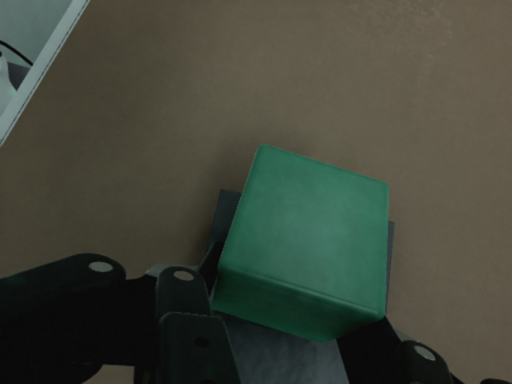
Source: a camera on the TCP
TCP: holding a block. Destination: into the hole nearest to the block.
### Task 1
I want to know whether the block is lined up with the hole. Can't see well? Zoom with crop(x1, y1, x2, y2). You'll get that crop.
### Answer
crop(190, 154, 420, 384)
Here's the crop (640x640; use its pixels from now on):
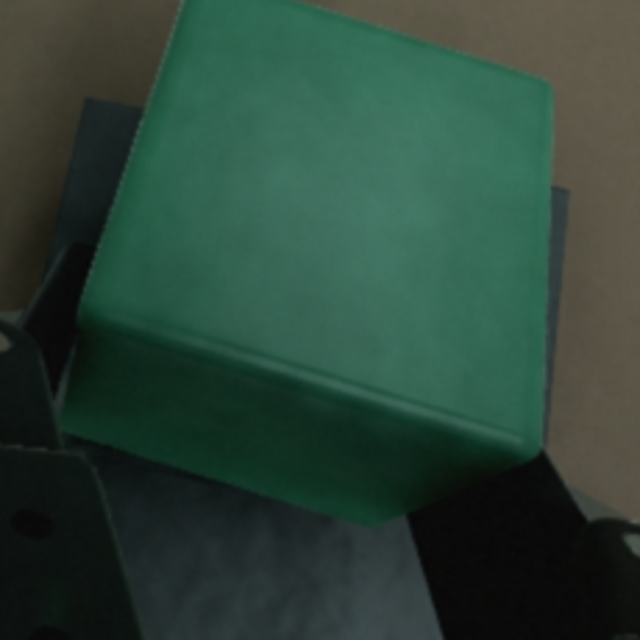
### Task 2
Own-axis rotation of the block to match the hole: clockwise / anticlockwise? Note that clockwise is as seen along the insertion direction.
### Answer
Anticlockwise
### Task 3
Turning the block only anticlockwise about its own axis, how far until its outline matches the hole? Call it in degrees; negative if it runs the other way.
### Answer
5
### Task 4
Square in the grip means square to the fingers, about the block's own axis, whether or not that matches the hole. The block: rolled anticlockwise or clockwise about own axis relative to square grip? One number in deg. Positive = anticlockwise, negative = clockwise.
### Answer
0
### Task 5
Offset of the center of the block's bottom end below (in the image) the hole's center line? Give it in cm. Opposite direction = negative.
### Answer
-0.04
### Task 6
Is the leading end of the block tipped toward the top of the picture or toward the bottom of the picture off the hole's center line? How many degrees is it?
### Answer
Down, 16°
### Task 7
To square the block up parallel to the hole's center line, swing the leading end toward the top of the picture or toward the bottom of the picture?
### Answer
Up
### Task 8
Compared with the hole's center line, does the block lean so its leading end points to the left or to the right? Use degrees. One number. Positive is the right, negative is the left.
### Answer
-11
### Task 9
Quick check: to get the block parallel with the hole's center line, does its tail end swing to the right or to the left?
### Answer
Left
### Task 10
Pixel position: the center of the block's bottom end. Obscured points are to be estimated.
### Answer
(249,323)
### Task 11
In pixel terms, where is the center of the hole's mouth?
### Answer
(244,329)
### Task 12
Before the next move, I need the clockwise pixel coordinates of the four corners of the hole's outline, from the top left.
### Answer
(131,158), (412,213), (370,518), (65,452)
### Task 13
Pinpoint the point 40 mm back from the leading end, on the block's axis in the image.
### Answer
(324,216)
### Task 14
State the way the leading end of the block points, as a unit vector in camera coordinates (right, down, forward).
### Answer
[-0.17, 0.53, 0.83]
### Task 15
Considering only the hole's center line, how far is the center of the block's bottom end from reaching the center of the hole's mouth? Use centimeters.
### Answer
Unclear from nearly end-on: about 0.60 to 2.40 cm. A look from the side would settle it.
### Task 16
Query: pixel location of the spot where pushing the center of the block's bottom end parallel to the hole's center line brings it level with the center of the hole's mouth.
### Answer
(245,326)
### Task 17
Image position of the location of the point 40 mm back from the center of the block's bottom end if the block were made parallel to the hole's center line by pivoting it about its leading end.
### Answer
(268,307)
